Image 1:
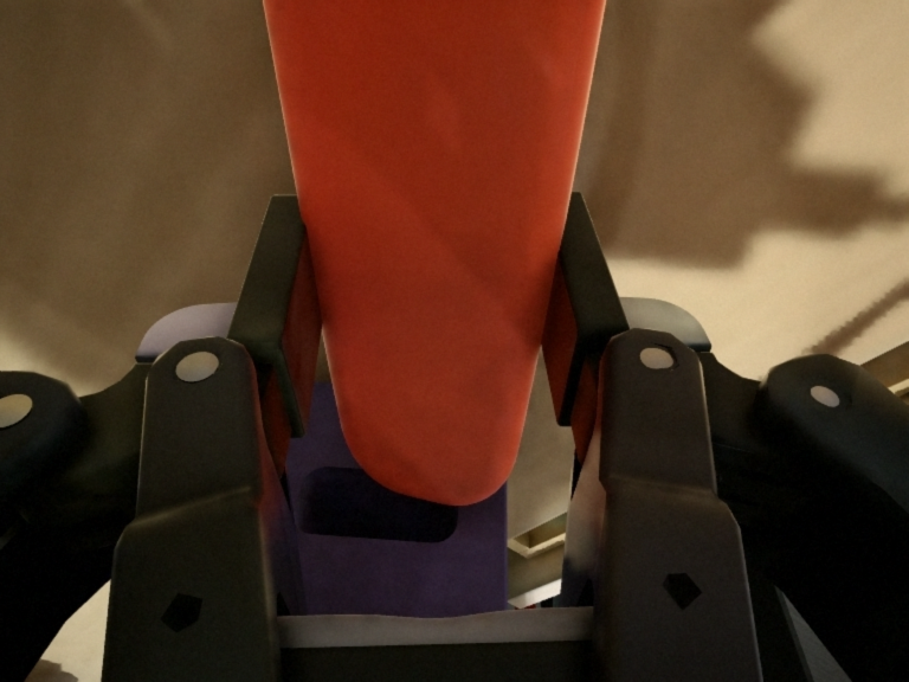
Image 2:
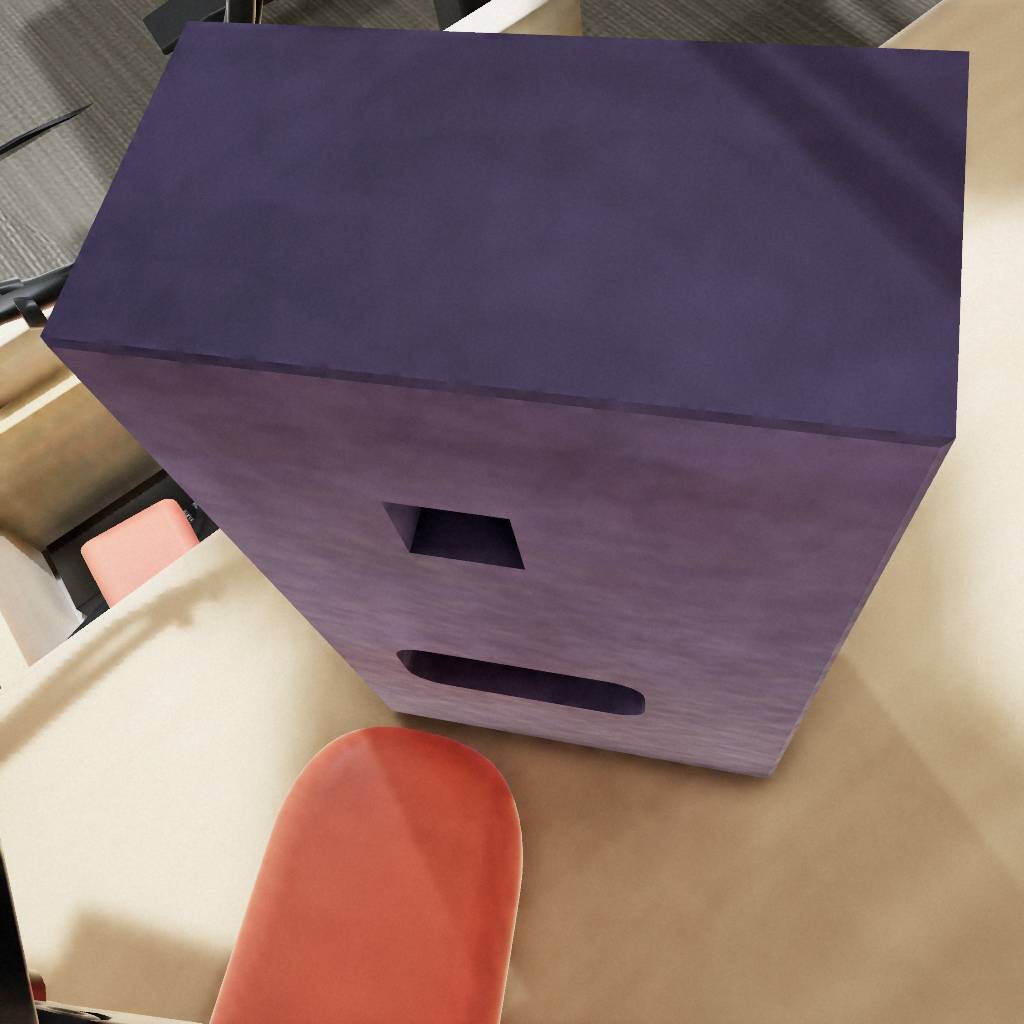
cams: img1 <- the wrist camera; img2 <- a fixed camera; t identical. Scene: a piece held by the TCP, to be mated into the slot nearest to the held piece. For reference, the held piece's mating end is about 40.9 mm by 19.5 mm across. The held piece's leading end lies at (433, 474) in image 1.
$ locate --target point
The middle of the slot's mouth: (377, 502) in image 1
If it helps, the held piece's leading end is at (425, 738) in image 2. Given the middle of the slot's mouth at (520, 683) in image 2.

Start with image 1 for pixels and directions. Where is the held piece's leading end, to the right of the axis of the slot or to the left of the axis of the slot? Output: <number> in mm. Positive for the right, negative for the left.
14
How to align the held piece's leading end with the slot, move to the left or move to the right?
left
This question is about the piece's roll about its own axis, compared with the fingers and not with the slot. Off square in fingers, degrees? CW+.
+17°
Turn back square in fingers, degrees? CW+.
-17°
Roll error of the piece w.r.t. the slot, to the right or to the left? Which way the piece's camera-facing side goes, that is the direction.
left
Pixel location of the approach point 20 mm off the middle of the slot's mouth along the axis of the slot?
(373, 454)
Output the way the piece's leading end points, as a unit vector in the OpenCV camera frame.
[-0.03, 0.74, 0.67]
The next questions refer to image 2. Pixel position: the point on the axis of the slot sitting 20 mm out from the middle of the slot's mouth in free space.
(495, 804)
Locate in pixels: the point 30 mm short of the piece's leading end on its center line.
(378, 929)
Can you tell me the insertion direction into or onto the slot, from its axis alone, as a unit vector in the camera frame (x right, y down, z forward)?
[0.20, -0.90, 0.39]
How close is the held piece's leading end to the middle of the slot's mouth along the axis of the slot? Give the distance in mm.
12 mm
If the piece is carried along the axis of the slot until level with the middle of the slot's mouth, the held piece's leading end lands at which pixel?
(441, 671)
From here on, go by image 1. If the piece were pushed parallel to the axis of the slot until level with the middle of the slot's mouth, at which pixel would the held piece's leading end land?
(433, 501)
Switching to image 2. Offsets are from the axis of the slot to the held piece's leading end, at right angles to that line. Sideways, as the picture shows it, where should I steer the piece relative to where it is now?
Further right
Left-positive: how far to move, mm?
-14 mm
